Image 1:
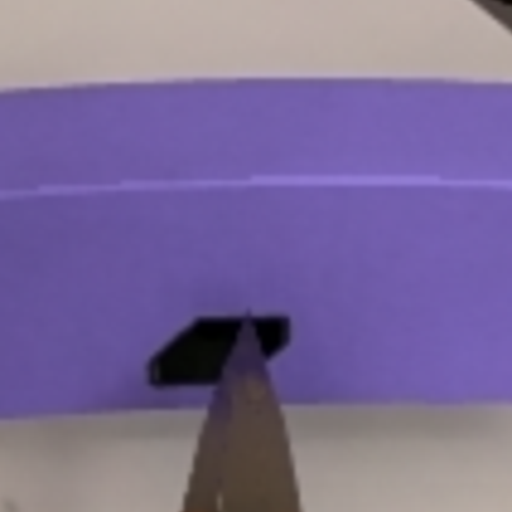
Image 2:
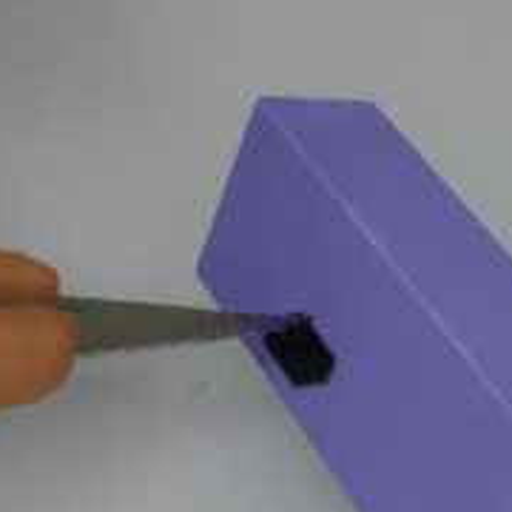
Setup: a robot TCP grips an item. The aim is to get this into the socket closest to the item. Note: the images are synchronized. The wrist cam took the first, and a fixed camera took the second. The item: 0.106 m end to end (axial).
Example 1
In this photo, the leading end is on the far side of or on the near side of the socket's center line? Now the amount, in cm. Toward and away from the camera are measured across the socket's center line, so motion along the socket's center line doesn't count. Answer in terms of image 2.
near side, 0.6 cm
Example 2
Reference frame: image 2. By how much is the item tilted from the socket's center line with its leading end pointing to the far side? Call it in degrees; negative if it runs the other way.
-4
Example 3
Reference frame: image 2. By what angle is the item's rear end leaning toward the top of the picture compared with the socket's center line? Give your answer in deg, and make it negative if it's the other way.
4
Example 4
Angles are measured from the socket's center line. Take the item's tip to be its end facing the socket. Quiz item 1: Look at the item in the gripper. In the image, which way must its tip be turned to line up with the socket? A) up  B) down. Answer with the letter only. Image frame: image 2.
A
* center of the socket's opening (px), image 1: (218, 351)
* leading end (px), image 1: (245, 312)
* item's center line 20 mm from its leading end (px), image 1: (242, 484)
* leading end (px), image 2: (311, 323)
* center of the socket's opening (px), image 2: (298, 350)
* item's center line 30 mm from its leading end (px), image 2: (24, 327)
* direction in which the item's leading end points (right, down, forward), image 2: [0.78, -0.01, 0.62]
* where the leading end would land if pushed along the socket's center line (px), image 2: (324, 321)
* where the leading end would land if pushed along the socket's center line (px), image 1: (243, 299)
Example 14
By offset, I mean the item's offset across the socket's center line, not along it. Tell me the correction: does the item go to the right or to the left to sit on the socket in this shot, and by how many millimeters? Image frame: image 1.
To the left, 3 millimeters
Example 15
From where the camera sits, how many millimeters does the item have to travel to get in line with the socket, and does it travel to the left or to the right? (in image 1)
3 mm, to the left
